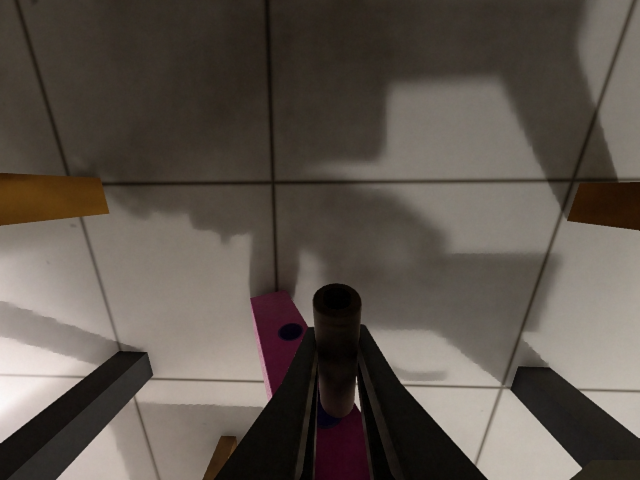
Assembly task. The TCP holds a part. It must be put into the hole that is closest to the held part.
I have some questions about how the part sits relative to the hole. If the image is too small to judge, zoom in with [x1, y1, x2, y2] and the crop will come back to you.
[220, 250, 450, 480]
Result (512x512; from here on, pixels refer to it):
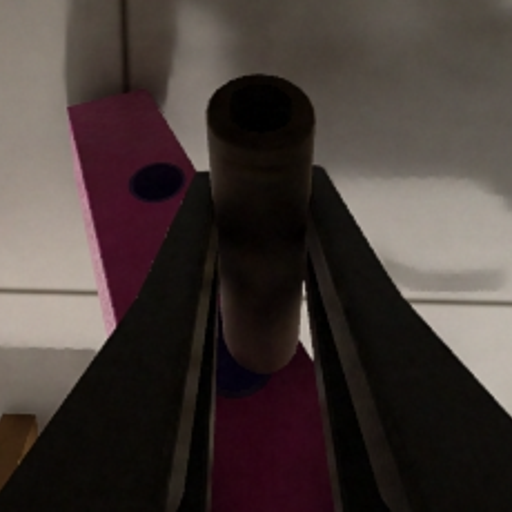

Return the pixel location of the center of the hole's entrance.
[233, 346]

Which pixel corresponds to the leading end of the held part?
[260, 327]

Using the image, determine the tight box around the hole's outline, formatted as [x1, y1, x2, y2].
[195, 308, 271, 391]

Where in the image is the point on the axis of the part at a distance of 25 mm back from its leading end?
[260, 271]

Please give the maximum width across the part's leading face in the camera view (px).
91

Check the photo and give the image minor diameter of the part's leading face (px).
76

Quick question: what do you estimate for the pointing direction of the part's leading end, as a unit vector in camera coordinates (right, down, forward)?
[0.04, 0.89, 0.46]

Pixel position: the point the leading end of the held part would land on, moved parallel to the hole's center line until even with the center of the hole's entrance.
[260, 351]

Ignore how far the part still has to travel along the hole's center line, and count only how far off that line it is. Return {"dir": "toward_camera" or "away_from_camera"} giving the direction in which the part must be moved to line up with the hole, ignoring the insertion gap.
{"dir": "away_from_camera"}

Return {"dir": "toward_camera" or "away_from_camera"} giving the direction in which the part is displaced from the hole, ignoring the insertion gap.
{"dir": "toward_camera"}

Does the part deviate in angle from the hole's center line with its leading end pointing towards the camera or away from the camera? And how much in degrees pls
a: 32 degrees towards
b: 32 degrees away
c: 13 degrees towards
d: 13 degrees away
d

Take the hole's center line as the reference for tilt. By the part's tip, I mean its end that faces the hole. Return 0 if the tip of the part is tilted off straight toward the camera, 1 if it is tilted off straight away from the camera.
1
